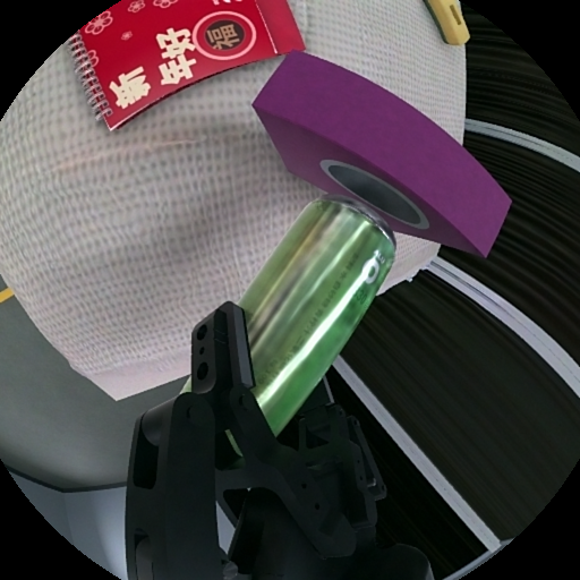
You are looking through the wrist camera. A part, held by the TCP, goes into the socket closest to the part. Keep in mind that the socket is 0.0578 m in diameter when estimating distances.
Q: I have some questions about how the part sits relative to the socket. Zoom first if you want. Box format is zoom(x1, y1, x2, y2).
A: zoom(130, 90, 450, 410)
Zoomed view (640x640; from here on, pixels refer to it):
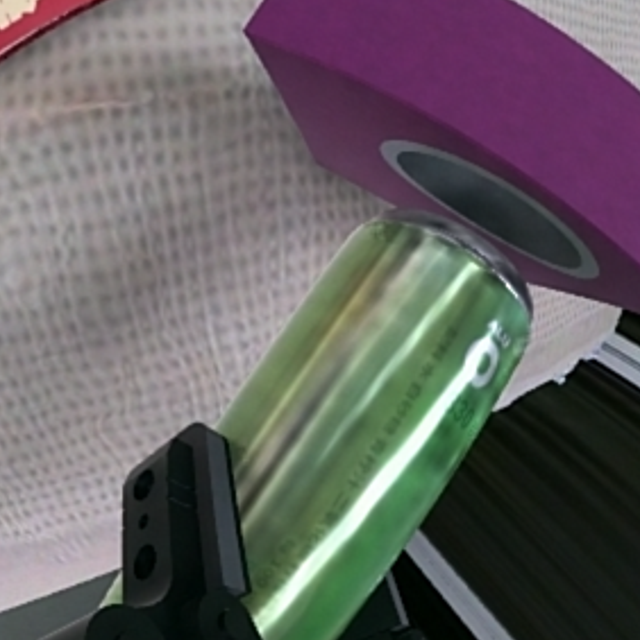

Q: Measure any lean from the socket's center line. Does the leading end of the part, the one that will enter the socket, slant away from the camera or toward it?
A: away

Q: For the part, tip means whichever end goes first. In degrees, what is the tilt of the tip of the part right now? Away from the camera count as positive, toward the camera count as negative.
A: +23.6°
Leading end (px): x=450, y=272
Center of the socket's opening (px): x=488, y=210
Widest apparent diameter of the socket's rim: 214 px
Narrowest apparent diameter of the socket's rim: 45 px
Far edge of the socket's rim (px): x=479, y=226
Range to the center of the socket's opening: 13.2 cm
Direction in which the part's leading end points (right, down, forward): [0.56, -0.82, 0.08]
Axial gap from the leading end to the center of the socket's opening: 20.7 mm
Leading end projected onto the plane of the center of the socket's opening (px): x=487, y=210
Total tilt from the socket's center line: 23.7°
